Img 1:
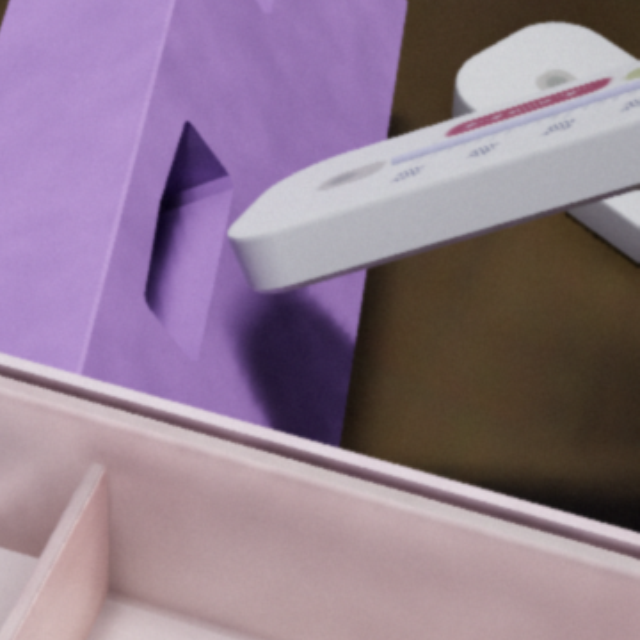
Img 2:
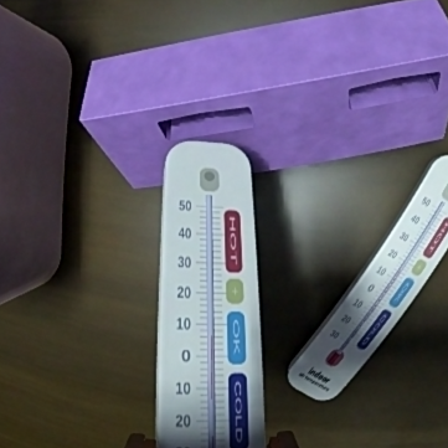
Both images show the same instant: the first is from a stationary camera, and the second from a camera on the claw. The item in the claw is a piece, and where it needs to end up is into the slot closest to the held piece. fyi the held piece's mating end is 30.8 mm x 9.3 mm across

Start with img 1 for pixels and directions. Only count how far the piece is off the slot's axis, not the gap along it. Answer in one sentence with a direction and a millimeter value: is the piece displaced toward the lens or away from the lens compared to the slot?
It is displaced 1 mm away from the lens.

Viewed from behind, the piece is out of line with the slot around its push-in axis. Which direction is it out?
Clockwise

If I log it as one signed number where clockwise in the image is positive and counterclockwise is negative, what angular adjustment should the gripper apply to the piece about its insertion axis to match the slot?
-24.3°

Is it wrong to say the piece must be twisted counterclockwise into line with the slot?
No

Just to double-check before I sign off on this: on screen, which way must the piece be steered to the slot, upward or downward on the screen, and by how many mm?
Upward, 3 mm

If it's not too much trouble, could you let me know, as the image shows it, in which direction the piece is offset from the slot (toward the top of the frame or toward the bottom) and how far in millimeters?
Toward the bottom of the frame, 3 mm

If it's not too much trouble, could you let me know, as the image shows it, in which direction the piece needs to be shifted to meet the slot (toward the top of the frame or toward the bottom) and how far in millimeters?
Toward the top of the frame, 3 mm
